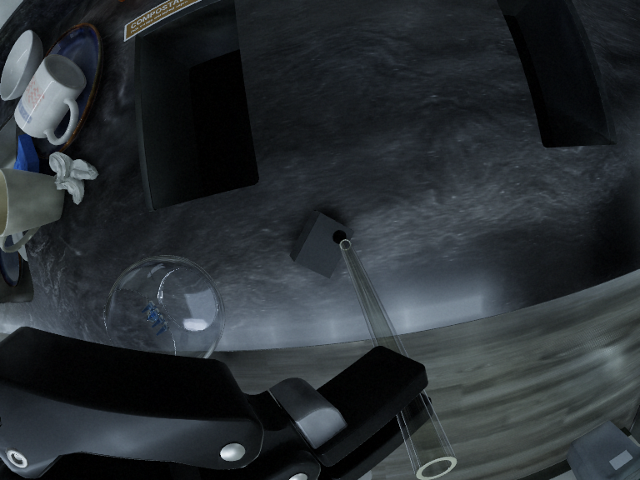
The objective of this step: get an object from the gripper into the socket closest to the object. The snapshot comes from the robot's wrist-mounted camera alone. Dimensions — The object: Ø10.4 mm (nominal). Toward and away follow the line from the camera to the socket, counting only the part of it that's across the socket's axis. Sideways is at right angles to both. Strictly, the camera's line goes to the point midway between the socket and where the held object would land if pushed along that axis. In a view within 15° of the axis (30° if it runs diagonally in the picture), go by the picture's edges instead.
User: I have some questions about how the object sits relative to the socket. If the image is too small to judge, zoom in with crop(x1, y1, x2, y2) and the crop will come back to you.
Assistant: crop(300, 200, 400, 300)
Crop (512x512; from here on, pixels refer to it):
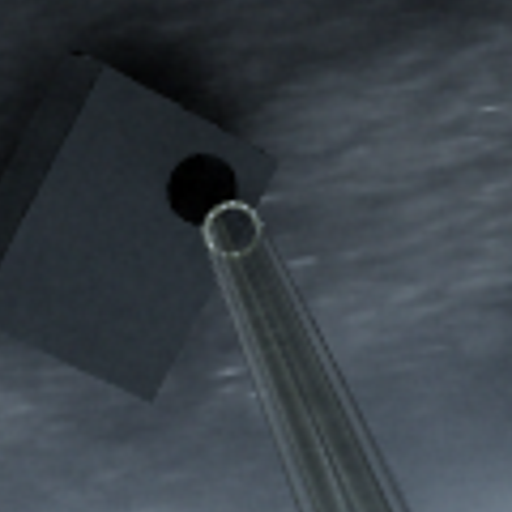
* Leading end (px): (232, 230)
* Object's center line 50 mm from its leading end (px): (272, 323)
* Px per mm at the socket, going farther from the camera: 5.7
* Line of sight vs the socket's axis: 19 degrees
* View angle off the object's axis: 16 degrees
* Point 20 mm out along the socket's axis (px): (241, 207)
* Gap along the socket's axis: 2.3 mm
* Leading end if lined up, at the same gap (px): (206, 191)
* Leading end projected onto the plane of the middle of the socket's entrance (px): (227, 228)
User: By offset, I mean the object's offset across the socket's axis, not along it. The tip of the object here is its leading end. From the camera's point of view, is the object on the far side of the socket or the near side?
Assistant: The far side
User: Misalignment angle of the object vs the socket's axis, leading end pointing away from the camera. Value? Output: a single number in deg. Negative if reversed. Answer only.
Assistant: 9
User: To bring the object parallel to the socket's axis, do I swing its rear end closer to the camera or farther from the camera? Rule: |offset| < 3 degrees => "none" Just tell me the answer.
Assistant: Farther
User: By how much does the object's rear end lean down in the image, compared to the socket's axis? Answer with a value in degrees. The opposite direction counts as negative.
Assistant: 10
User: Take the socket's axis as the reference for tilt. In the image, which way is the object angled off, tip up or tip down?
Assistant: Tip up
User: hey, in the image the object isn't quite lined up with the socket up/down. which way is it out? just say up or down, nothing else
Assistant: down
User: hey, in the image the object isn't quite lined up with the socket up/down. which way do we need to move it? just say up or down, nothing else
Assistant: up
